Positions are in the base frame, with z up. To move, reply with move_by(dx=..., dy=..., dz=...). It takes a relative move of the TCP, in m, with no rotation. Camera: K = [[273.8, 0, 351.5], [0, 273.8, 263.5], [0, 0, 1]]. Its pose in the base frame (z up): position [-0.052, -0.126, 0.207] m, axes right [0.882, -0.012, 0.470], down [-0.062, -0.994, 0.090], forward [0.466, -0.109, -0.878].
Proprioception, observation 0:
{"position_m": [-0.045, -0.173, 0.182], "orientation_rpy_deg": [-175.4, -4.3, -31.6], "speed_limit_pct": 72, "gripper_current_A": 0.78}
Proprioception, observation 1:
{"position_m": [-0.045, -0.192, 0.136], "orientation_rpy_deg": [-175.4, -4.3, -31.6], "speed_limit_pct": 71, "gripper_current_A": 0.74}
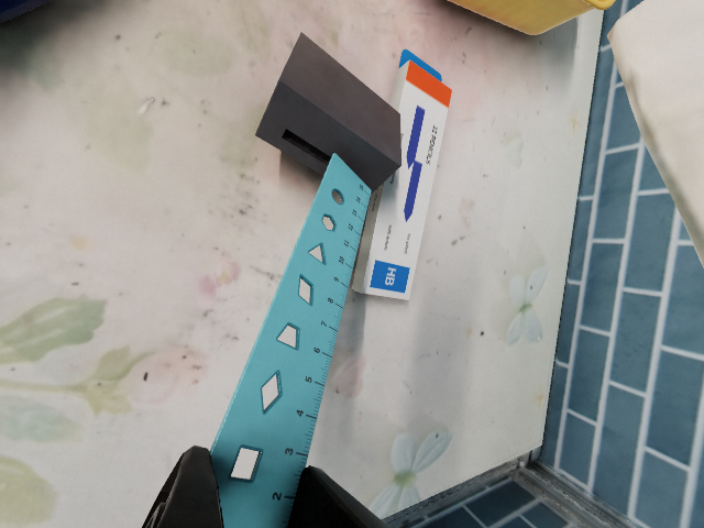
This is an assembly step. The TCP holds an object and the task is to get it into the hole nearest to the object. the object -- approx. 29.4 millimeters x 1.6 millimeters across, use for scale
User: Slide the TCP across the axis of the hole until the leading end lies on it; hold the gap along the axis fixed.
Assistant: move_by(dx=-0.022, dy=0.004, dz=-0.009)
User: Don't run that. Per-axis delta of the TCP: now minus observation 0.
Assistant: [0.000, -0.019, -0.046]
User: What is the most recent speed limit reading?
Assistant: 71%
